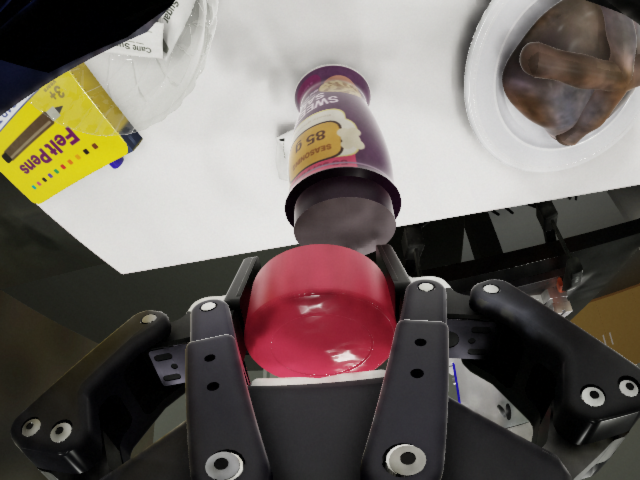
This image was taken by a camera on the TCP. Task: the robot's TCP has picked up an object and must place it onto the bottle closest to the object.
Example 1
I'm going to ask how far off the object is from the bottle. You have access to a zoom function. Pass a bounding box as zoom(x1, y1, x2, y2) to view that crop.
zoom(160, 130, 450, 420)
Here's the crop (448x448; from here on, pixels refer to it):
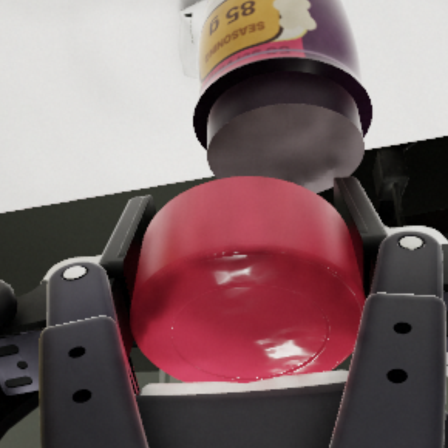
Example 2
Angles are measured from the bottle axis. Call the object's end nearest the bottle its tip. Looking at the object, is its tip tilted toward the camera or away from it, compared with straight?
away
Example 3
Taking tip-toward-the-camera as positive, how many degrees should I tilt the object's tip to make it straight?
21.5 degrees
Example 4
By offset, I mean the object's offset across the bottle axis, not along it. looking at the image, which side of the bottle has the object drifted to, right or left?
left
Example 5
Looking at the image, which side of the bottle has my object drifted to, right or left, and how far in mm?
Left, 11.0 mm
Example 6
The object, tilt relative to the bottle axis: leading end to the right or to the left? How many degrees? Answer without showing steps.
Left, 1.3 deg
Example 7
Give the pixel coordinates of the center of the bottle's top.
[286, 157]
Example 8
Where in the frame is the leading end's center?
[247, 262]
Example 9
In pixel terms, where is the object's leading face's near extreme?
[238, 175]
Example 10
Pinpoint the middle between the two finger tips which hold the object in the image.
[246, 218]
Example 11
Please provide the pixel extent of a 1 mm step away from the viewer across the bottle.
2.2
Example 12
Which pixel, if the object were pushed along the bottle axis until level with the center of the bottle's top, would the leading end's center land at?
[244, 159]
